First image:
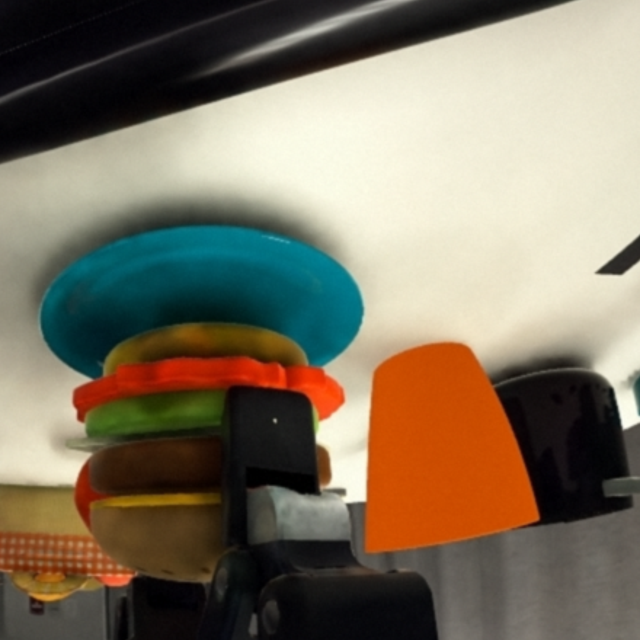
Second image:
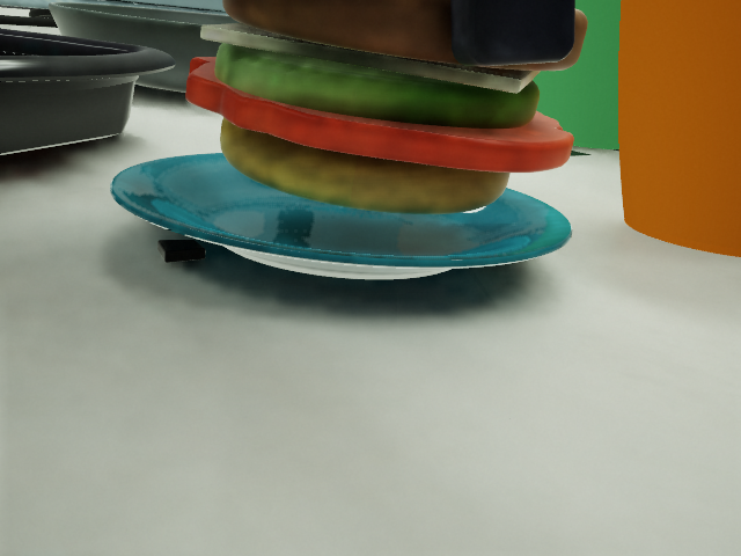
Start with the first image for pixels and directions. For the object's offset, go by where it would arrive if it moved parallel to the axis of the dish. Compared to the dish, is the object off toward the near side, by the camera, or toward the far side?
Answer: Toward the far side, 4.3 mm.
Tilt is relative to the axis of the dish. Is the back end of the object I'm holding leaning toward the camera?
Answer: No.
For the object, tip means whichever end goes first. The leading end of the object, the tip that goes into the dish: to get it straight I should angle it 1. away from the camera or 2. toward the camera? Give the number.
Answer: 1
